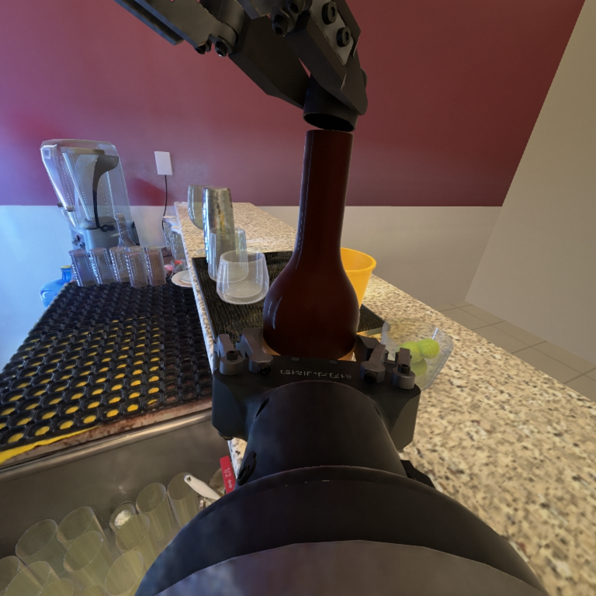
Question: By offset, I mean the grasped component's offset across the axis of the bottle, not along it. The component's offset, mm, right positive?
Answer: -1.1 mm

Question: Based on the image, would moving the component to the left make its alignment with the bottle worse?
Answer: Yes

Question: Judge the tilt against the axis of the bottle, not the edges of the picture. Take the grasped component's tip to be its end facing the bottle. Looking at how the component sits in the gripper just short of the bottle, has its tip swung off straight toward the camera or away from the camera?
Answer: Its tip has swung 8° toward the camera.

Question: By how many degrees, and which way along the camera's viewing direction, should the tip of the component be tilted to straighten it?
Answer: 8° away from the camera

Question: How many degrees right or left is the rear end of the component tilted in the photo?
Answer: 8° right.

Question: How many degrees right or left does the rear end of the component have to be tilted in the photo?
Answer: 8° left.

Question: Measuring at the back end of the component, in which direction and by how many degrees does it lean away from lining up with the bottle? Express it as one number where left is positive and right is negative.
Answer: -8°
